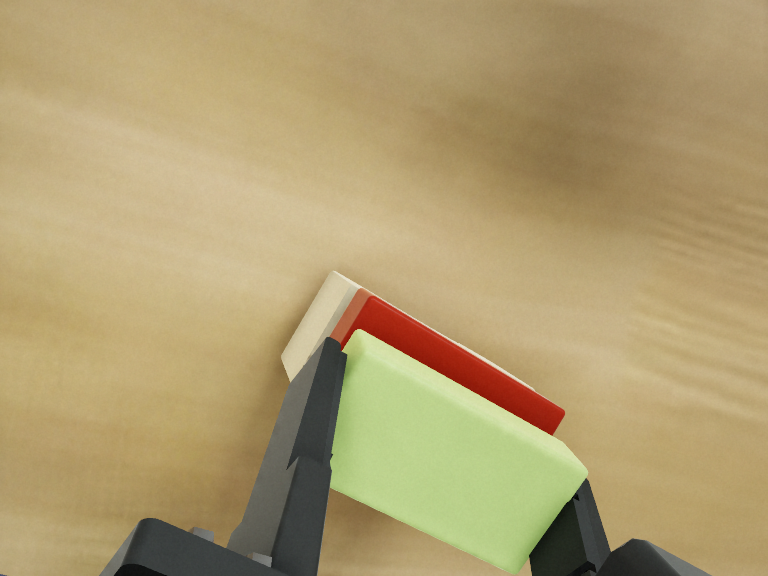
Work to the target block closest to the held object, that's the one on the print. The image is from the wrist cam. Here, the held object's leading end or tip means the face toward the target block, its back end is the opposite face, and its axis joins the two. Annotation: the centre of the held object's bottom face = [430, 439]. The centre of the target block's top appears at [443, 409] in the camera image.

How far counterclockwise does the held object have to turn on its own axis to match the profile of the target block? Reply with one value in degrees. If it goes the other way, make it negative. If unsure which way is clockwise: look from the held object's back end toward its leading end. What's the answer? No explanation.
-1
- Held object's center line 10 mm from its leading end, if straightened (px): [444, 455]
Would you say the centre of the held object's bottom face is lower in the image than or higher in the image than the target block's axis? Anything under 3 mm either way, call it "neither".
Lower
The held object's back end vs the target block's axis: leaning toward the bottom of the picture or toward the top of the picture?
Down
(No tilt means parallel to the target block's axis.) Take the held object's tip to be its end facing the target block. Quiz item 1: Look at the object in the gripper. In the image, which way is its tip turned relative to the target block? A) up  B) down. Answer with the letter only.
A
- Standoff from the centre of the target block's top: 4.2 mm
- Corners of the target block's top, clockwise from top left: [371, 293], [570, 412], [507, 515], [302, 407]
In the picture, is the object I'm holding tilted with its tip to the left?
No
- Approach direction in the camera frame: [-0.24, -0.14, 0.96]
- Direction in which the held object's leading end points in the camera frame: [-0.17, -0.25, 0.95]
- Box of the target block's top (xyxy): [302, 293, 570, 515]
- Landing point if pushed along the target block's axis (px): [425, 432]
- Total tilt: 8 deg
